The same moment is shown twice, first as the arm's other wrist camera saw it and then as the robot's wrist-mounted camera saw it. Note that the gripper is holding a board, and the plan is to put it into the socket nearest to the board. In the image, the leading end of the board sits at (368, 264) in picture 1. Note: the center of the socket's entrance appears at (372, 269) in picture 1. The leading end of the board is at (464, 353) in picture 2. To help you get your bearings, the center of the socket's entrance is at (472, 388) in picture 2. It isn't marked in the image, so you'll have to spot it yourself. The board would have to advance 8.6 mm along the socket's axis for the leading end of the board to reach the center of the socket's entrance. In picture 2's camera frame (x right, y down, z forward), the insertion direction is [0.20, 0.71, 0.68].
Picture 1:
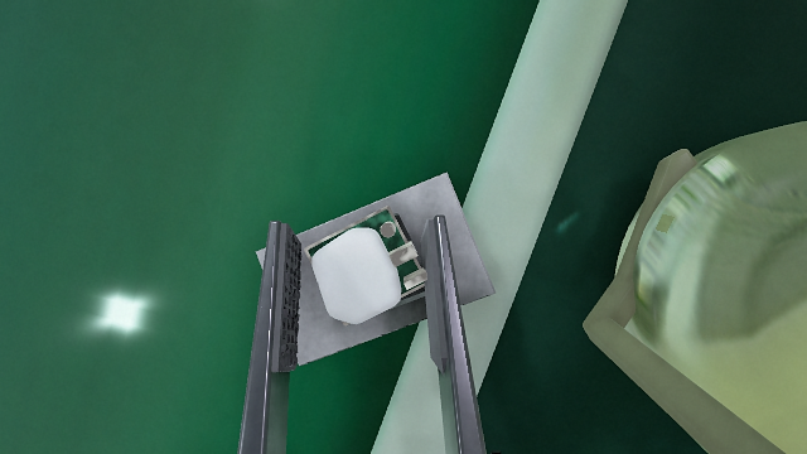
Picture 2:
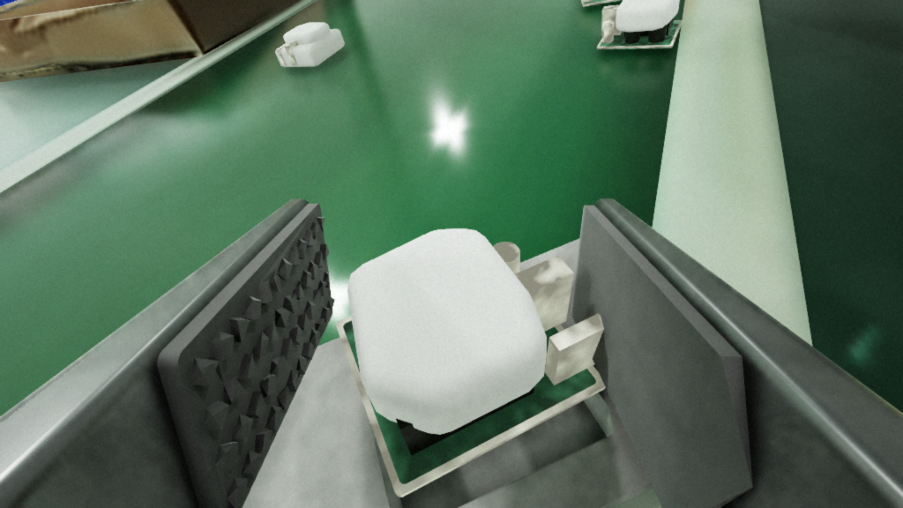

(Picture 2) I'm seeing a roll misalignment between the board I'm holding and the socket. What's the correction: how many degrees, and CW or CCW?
5° CW

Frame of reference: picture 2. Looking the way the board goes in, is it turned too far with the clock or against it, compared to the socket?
Against it

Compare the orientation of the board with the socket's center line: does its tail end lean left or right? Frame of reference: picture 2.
right

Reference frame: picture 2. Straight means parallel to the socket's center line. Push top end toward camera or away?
away

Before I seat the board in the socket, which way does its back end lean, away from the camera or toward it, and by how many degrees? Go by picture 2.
Toward the camera, by 5 degrees.

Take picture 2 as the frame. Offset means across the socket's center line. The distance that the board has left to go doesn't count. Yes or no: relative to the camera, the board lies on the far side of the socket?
Yes

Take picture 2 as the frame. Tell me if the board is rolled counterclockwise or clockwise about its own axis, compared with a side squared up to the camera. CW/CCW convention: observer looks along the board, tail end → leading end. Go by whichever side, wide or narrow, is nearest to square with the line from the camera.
counterclockwise

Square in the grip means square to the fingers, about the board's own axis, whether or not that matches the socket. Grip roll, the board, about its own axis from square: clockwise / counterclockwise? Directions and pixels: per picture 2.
counterclockwise
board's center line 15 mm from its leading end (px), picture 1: (364, 271)
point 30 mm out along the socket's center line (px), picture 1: (356, 279)
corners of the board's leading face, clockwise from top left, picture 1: (304, 248), (391, 203), (432, 281), (345, 325)
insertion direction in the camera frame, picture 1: [0.11, 0.00, 0.99]
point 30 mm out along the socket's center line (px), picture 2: (441, 295)
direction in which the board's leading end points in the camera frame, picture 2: [0.09, 0.68, 0.73]
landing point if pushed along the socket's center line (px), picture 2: (471, 376)
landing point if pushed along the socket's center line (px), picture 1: (372, 262)

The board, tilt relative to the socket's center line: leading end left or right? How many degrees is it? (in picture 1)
6° left

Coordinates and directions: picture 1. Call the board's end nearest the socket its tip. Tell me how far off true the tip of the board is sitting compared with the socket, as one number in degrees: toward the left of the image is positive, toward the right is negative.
6°
